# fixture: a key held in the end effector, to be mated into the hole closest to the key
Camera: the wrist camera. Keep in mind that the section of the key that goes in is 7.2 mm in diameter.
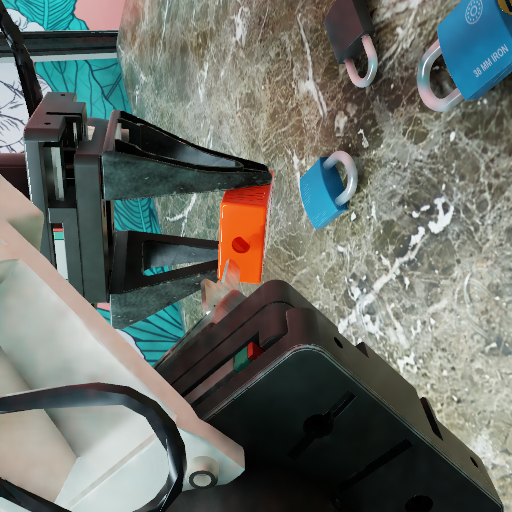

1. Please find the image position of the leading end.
(234, 263)
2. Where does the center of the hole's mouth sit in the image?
(241, 245)
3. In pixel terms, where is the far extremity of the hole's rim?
(238, 253)
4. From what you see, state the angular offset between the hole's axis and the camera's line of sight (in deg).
28°
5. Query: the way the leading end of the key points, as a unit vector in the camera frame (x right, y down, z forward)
[0.05, -0.36, 0.93]
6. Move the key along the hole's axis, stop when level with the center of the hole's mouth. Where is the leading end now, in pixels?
(237, 250)
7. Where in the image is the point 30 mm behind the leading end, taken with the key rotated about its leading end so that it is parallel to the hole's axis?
(223, 301)
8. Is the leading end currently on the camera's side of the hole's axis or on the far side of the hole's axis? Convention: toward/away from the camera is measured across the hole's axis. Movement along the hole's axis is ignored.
far side
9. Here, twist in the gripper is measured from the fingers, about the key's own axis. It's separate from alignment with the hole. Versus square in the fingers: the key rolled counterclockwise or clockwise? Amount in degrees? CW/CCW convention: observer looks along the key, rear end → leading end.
clockwise, 3°
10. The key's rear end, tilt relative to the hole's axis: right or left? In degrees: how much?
right, 1°
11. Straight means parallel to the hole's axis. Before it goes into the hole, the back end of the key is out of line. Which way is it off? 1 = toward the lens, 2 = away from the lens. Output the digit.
1
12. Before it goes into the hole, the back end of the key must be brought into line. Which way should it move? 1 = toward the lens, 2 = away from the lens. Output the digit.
2
